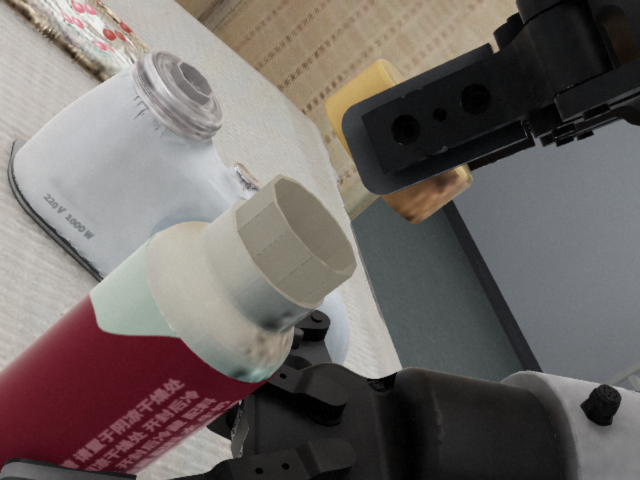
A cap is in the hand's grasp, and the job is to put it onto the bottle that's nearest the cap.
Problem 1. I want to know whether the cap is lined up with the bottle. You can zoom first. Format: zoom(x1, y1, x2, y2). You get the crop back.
zoom(220, 40, 470, 290)
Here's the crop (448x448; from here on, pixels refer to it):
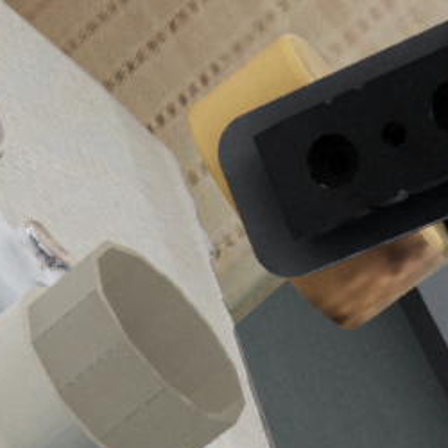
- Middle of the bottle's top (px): x=171, y=330
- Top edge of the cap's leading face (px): x=190, y=108
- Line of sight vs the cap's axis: 80 degrees
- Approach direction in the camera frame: [-0.73, 0.59, 0.35]
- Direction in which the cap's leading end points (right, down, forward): [-0.77, 0.57, 0.29]
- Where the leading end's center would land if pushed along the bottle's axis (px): x=158, y=313

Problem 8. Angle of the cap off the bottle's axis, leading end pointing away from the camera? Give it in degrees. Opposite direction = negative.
-3

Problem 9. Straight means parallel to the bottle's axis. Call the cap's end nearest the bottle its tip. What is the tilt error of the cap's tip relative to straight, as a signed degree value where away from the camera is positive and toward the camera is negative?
-3°
